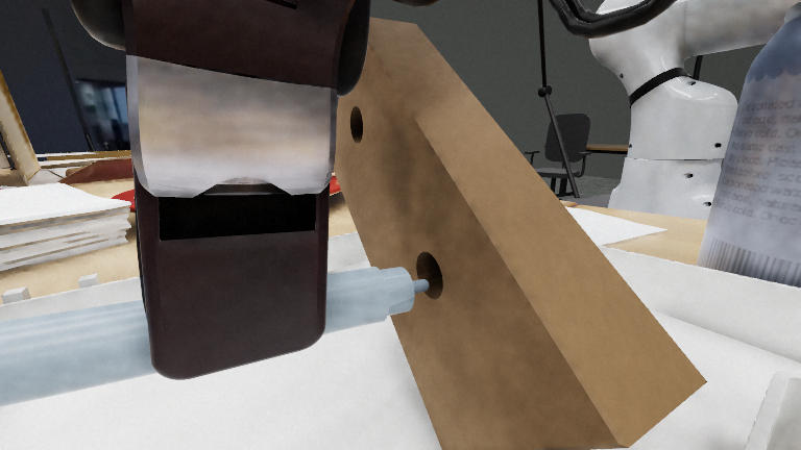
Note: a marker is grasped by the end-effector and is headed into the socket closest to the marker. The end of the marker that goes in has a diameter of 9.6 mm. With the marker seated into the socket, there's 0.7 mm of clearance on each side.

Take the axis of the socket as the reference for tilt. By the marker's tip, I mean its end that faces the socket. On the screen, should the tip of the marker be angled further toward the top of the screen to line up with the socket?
Yes
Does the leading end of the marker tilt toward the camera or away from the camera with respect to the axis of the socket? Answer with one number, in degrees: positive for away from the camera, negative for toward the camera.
3.9
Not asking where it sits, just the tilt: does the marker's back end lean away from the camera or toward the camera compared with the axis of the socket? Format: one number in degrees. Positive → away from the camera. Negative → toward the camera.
-3.9
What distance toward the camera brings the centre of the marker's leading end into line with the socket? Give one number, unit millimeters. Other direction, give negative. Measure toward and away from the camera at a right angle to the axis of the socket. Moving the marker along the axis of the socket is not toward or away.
1.0
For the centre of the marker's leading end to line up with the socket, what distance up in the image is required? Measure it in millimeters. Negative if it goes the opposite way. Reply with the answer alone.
1.9
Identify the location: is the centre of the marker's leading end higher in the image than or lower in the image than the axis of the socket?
Lower
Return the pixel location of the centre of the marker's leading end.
(428, 284)
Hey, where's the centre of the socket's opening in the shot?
(428, 275)
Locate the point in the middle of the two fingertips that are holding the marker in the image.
(248, 325)
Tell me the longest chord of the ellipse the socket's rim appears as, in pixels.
49 px
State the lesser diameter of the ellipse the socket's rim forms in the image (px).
24 px
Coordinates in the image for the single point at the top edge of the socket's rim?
(422, 251)
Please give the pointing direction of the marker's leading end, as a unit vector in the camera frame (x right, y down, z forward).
[0.87, -0.06, 0.48]
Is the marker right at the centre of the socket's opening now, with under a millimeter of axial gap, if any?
Yes
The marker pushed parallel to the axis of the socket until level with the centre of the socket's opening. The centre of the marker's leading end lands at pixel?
(429, 284)
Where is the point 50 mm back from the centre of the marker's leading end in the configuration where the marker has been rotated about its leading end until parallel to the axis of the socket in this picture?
(159, 361)
